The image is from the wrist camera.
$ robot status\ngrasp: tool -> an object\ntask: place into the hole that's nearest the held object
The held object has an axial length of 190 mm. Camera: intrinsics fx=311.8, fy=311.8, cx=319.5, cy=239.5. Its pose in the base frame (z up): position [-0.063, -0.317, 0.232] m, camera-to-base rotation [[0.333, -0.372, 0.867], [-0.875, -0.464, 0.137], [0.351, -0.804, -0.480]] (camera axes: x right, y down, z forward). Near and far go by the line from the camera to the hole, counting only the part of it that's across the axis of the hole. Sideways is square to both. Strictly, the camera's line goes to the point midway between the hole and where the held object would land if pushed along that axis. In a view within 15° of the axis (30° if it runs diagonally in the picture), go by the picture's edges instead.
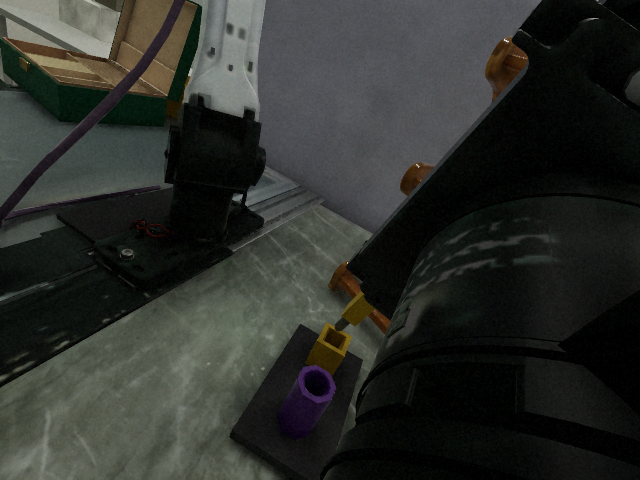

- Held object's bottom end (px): (337, 328)
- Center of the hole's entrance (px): (335, 338)
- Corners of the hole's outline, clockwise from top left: (329, 327), (346, 337), (341, 350), (323, 339)
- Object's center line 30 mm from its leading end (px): (356, 310)
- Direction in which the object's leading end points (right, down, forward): [-0.46, 0.64, 0.61]
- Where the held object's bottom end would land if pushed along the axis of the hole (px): (332, 336)
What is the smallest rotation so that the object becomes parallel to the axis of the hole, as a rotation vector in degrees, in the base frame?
[-11, 8, 0]
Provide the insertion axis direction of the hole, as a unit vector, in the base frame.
[0.00, 0.00, -1.00]
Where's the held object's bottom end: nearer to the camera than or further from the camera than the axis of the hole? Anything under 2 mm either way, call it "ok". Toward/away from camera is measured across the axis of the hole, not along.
ok
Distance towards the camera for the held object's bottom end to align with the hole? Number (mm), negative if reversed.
1.0
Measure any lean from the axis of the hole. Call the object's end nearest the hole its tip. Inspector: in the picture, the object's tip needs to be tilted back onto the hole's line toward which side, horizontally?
Right
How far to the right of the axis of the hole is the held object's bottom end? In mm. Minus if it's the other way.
-2.5
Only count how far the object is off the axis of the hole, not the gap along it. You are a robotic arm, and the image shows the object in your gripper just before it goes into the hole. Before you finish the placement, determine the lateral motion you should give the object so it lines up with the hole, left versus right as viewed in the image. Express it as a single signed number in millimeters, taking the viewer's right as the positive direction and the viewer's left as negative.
+2.5 mm
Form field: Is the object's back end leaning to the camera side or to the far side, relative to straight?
The back end leans 8° to the camera side.
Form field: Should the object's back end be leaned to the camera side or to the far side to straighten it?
The back end should be leaned 8° to the far side.
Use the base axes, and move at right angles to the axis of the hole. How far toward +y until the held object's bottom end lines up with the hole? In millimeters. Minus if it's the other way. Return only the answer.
-2.5
